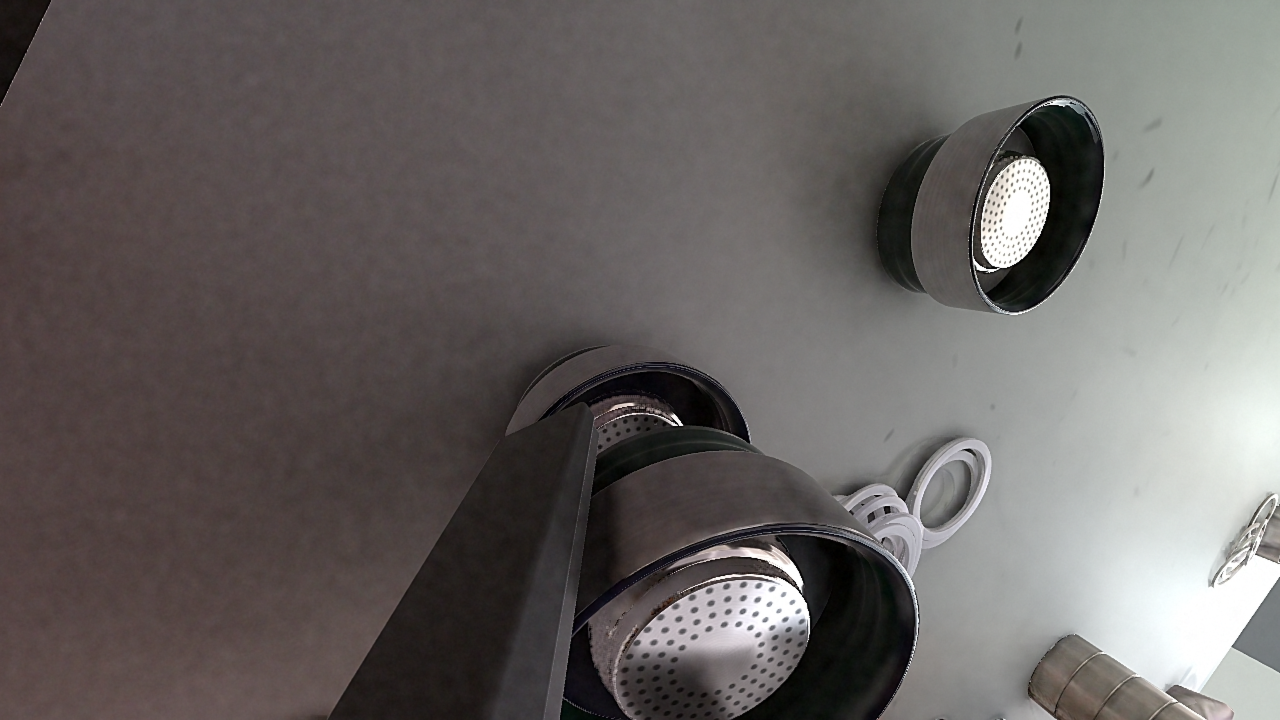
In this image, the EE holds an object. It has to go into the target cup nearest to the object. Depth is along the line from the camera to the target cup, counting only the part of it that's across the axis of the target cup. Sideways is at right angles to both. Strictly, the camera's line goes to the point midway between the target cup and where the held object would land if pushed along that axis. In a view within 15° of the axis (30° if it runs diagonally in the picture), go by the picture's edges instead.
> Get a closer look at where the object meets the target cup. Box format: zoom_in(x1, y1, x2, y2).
zoom_in(330, 100, 950, 720)
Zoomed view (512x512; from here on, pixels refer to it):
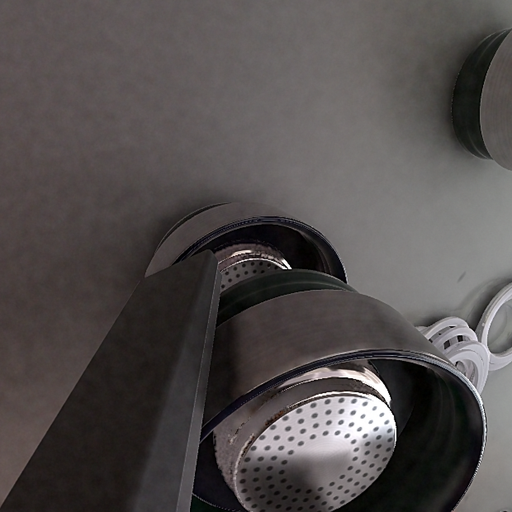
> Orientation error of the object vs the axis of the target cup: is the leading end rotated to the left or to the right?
right
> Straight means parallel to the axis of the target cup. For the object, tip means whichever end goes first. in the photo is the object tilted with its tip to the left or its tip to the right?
right
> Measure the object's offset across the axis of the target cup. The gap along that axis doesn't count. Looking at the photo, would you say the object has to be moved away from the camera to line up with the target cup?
No
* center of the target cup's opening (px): (257, 321)
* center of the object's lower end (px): (278, 359)
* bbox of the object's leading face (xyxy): [173, 268, 371, 437]
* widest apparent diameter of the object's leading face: 207 px
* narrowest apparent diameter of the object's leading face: 158 px
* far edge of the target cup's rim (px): (299, 382)
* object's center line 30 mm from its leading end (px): (319, 461)
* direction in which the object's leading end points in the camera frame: [-0.22, -0.32, 0.92]
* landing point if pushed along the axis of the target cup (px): (263, 336)
